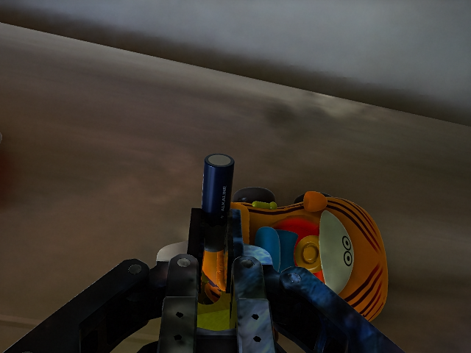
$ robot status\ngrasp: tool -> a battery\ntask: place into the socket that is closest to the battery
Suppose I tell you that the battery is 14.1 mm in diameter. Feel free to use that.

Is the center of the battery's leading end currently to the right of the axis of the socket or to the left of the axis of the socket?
Right

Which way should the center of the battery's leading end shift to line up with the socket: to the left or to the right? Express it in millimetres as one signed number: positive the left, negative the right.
2

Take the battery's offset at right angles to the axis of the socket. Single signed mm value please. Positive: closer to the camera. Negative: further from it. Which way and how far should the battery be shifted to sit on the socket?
10

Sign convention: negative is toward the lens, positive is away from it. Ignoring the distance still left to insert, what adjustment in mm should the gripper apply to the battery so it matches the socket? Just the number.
-10

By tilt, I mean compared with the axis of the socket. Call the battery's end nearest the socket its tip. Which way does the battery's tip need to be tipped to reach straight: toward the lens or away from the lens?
Away from the lens, by 8°.

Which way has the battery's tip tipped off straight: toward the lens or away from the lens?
Toward the lens, by 8°.
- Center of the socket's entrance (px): [206, 292]
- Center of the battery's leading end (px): [212, 245]
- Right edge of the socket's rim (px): [221, 293]
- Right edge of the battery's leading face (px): [226, 246]
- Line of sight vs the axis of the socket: 37 deg
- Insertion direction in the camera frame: [-0.07, 0.79, 0.61]
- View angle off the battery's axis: 51 deg
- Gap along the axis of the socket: 26 mm
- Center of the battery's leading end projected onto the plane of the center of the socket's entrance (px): [211, 277]
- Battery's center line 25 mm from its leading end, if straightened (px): [214, 210]
